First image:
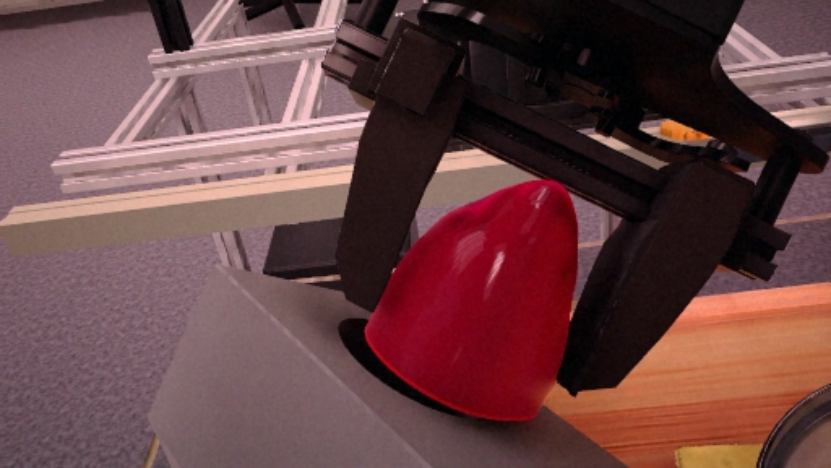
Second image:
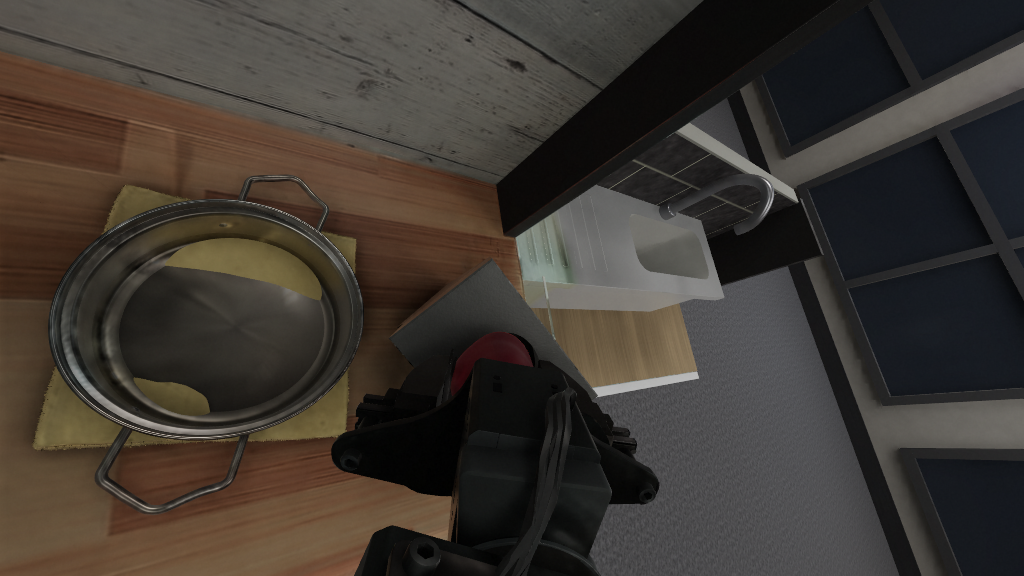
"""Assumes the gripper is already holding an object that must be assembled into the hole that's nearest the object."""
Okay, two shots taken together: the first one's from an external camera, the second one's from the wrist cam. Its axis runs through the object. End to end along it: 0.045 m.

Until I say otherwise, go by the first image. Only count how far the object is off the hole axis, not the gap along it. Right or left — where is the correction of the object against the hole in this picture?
Left

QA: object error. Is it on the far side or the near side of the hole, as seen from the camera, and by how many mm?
Near side, 1.3 mm

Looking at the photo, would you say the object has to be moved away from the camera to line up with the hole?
Yes

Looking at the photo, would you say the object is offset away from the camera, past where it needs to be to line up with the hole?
No
